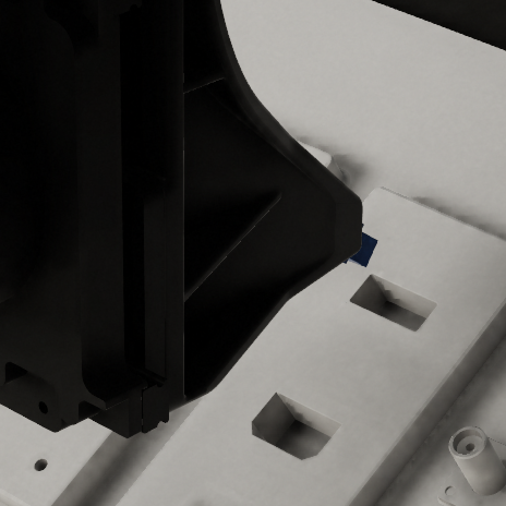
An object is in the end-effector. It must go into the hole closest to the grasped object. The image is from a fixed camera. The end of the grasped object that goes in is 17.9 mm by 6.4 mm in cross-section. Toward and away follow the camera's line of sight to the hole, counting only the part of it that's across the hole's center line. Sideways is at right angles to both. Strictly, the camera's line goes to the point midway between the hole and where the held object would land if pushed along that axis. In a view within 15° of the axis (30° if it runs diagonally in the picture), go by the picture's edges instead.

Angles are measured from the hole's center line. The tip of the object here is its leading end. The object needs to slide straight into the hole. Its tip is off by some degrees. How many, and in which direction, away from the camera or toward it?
9.9 degrees, away from the camera.

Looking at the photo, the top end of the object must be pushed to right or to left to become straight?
right

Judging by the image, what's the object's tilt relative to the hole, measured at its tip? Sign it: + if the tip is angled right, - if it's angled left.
19.1°

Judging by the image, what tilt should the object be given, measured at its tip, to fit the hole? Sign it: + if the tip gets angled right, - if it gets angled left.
-19.1°

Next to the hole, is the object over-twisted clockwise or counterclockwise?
counterclockwise

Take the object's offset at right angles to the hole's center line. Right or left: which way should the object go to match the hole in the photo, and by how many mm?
Right, 3.3 mm

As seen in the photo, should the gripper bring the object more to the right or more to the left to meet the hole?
It should bring it more to the right.

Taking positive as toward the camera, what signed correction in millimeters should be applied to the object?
-4.4 mm

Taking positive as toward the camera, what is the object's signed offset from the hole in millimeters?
+4.4 mm
